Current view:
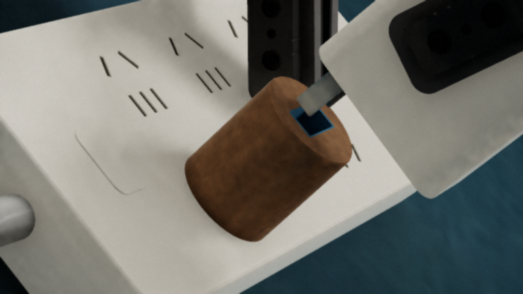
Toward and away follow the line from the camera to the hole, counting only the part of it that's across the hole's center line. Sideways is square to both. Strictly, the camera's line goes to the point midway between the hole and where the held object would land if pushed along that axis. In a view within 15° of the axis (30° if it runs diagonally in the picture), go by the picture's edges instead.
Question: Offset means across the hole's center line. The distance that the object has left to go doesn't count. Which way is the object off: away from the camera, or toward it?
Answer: toward

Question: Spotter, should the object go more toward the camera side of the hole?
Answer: No

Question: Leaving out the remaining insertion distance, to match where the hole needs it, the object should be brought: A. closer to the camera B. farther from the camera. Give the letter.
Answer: B

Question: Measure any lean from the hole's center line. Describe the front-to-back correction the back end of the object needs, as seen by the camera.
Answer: Leaning away from the camera

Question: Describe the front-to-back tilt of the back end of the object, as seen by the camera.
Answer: Leaning toward the camera

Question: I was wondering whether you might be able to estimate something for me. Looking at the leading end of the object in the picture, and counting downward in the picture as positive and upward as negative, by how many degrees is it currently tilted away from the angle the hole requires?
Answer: -3.0°

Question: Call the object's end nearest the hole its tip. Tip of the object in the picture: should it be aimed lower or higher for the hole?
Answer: lower

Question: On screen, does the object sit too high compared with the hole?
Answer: Yes

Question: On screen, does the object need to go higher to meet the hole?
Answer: No

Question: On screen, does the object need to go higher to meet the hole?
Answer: No
